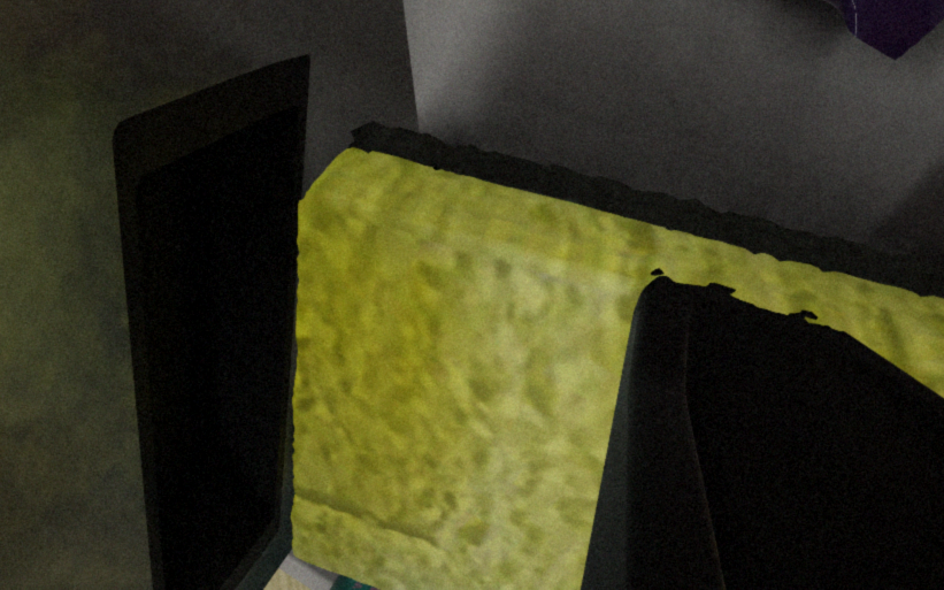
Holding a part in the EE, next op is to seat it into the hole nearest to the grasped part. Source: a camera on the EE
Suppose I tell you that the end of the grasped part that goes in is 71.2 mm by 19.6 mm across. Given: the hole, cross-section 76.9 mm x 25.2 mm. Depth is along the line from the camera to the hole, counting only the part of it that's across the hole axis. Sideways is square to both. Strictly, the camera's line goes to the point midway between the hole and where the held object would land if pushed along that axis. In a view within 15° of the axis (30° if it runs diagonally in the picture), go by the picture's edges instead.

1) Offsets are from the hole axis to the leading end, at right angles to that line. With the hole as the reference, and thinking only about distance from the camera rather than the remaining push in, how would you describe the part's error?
Further from the camera than the target
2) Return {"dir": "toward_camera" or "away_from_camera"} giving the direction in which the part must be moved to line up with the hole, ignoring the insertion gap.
{"dir": "toward_camera"}
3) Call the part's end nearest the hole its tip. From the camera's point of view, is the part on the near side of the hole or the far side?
The far side.
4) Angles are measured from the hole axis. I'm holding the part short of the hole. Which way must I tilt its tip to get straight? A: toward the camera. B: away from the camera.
B
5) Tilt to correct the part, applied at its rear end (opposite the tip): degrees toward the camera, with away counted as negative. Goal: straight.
4.6°
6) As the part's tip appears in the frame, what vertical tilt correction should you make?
Tip tilted up
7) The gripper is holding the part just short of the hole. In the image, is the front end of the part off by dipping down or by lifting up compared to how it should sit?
down
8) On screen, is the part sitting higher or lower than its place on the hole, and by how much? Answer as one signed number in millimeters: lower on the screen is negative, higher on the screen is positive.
+9.9 mm
